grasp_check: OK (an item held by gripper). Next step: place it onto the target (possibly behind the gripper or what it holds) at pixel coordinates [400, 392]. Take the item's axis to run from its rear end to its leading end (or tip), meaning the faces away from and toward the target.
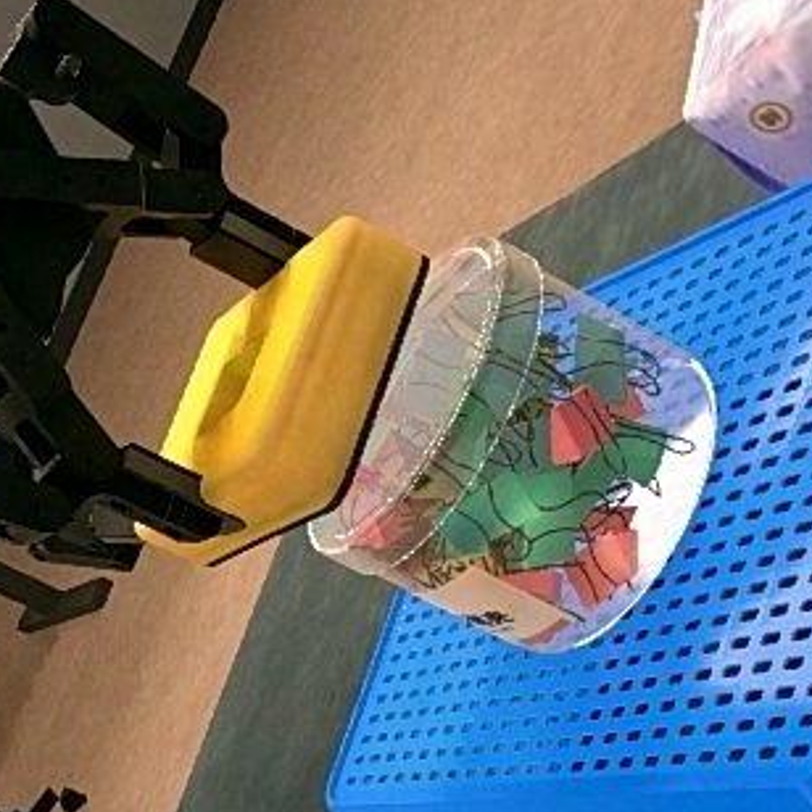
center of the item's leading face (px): [312, 423]
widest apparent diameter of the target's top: 362 px
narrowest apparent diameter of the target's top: 115 px
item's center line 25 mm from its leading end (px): [230, 383]
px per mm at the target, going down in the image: 3.7
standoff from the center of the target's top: 19.4 mm
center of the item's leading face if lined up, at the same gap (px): [340, 360]

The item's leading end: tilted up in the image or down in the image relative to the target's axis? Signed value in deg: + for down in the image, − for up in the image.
-2

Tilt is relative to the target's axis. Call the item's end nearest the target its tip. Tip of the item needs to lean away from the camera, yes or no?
Yes

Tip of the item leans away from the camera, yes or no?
No

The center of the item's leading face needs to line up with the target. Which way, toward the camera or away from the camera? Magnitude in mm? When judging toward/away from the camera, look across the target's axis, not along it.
Can't tell exactly from this view: probably between 1.0 mm toward and 9.0 mm away. I'd look again from closer, or from another side.

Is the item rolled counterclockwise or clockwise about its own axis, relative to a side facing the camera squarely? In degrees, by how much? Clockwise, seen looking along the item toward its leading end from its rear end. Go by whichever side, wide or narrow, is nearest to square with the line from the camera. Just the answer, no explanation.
counterclockwise, 20°
